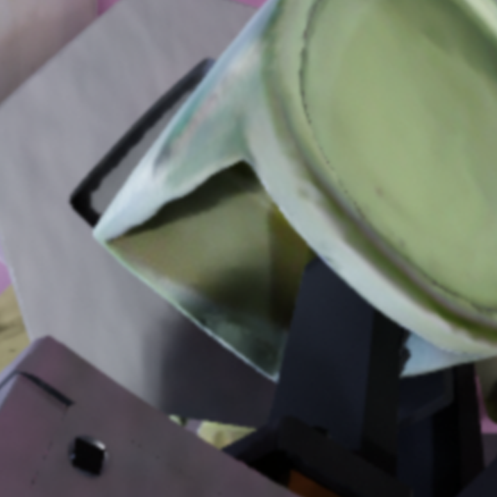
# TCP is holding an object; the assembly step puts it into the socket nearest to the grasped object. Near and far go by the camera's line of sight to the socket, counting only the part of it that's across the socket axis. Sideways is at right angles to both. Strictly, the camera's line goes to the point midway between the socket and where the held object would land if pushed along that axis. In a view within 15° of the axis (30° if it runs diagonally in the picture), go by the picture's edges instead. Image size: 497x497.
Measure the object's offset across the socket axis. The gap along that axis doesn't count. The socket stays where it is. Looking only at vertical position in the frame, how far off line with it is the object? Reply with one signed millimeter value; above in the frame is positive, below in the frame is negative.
-10.5 mm
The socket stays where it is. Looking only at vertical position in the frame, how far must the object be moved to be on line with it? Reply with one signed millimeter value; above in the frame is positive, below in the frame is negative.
+10.5 mm
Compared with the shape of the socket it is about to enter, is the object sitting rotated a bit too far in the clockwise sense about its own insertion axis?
No
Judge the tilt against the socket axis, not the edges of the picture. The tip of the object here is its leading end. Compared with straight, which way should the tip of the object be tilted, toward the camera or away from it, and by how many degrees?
Away from the camera, 15.8°
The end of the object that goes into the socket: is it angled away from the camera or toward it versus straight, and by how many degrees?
Toward the camera, 15.8°
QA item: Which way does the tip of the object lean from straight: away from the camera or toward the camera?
The tip leans 15.8° toward the camera.
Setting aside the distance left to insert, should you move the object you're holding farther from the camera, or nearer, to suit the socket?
Farther
